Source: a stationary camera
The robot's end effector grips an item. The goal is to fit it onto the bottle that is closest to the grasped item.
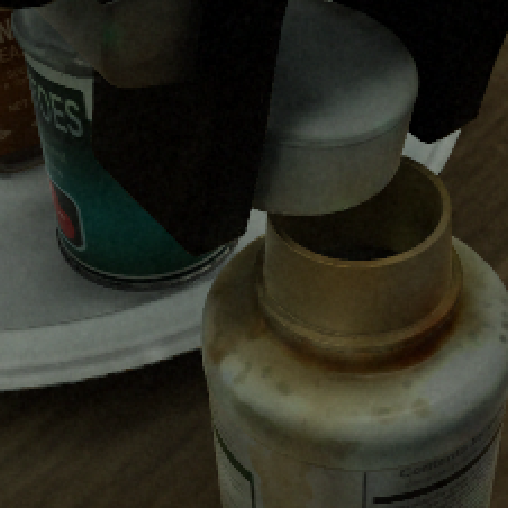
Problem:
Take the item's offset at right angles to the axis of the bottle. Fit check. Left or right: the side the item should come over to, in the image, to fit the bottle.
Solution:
Right
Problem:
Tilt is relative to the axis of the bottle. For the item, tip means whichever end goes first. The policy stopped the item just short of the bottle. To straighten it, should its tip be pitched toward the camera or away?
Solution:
Its tip should be pitched toward the camera.
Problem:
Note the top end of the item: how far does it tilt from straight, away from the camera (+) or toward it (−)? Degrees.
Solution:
-4°
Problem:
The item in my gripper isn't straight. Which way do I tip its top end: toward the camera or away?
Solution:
Away from the camera.
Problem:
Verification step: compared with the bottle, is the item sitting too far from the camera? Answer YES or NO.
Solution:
YES
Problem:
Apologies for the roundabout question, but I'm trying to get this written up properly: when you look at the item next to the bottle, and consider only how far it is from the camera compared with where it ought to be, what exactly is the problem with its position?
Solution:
It's too far from the camera
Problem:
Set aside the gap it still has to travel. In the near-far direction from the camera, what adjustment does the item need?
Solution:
Move it nearer the camera.
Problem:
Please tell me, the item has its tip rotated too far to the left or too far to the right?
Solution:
Too far to the left.
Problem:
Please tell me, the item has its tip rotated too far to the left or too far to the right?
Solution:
Too far to the left.
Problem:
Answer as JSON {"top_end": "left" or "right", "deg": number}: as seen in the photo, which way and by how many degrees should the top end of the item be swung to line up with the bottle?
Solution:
{"top_end": "left", "deg": 10}
